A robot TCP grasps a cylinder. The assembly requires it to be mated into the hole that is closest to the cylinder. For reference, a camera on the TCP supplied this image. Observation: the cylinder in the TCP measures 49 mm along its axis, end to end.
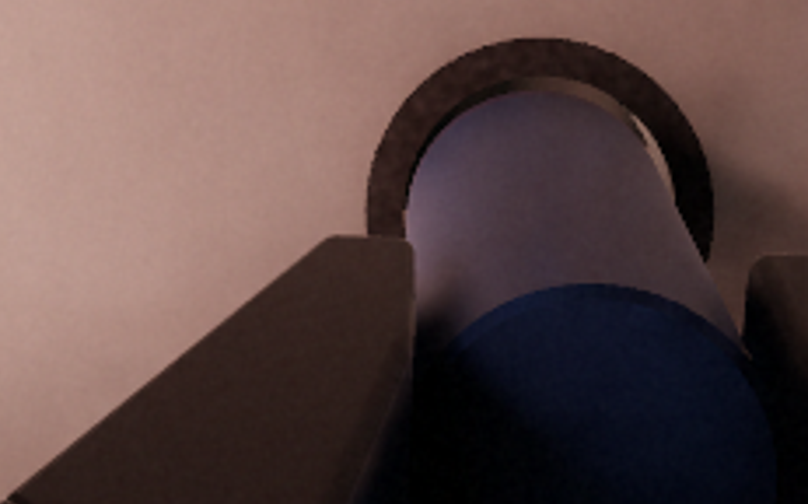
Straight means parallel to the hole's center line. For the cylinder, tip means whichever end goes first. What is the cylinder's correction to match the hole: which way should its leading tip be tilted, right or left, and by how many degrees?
Left, 2 degrees

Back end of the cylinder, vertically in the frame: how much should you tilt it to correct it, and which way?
5°, up

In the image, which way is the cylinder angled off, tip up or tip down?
Tip up
